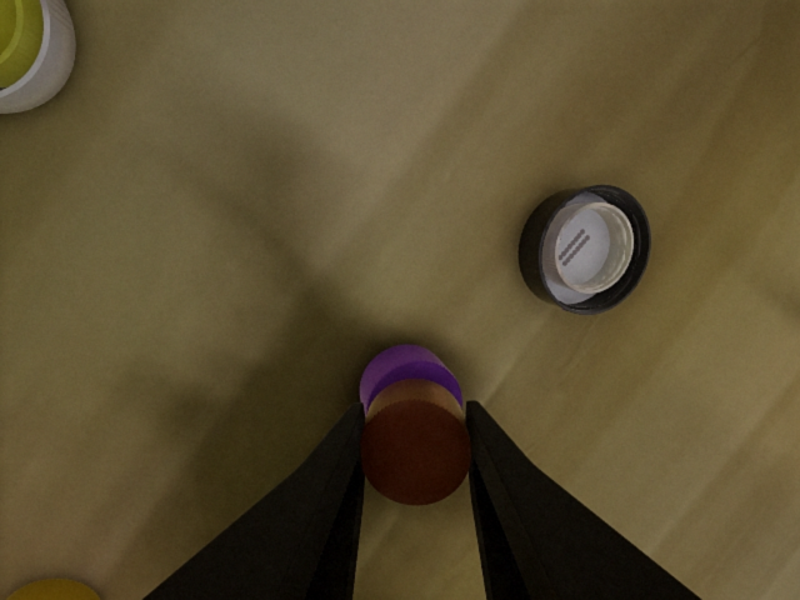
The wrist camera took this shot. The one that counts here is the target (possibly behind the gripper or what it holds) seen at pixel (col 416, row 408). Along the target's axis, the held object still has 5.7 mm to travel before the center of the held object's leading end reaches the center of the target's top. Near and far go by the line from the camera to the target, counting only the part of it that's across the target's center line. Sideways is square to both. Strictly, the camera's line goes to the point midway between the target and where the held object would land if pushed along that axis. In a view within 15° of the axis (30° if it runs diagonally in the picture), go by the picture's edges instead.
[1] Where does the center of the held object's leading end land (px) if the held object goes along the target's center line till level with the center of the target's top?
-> [410, 416]
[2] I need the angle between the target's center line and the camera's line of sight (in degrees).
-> 32°
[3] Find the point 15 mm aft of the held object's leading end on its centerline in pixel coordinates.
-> [415, 451]
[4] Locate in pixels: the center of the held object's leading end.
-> [415, 425]
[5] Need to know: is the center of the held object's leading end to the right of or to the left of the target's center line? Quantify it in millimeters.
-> left, 2.7 mm
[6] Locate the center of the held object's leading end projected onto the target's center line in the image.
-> [421, 417]
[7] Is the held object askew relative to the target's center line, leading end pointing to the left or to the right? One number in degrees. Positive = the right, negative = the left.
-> 12
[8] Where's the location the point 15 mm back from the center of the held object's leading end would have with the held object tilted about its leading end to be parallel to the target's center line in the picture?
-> [430, 454]
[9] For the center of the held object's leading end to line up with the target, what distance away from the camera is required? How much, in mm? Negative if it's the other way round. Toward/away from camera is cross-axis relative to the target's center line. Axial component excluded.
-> -1.2
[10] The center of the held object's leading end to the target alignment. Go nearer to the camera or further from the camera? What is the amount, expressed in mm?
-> nearer, 1.2 mm
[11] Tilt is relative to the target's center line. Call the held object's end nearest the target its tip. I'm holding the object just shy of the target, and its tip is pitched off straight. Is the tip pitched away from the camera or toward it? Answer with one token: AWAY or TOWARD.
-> AWAY
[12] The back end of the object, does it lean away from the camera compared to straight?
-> No
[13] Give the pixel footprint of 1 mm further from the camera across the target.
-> 2.8
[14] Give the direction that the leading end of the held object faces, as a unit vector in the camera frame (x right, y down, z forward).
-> [0.04, -0.13, 0.99]
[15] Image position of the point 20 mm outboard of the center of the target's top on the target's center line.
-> [436, 444]
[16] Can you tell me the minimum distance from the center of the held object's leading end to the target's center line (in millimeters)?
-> 2.9 mm
